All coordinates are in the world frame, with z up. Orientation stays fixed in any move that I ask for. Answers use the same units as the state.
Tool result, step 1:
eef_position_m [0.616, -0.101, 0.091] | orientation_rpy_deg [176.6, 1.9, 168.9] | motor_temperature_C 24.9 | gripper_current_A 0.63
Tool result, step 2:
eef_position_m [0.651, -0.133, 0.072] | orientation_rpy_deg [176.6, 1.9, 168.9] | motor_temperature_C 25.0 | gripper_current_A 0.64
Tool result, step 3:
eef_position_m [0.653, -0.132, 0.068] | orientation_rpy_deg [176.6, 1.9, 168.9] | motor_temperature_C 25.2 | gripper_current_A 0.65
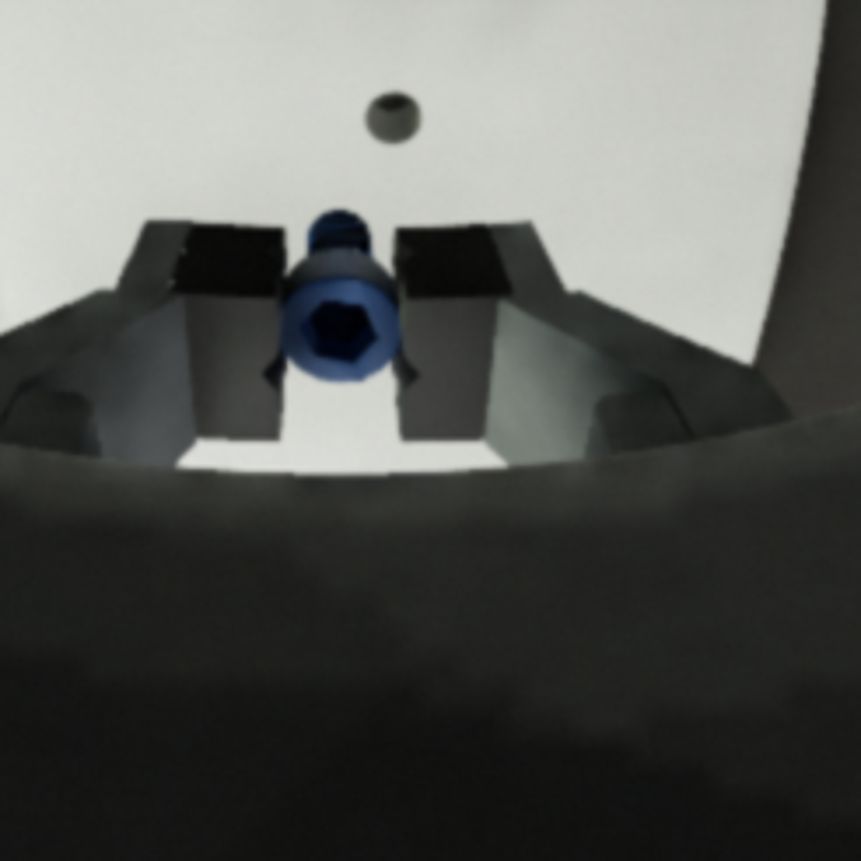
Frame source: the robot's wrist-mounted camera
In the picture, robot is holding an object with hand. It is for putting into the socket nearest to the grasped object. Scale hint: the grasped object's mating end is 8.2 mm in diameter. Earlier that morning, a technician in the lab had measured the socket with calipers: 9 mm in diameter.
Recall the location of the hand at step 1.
[0.616, -0.101, 0.091]
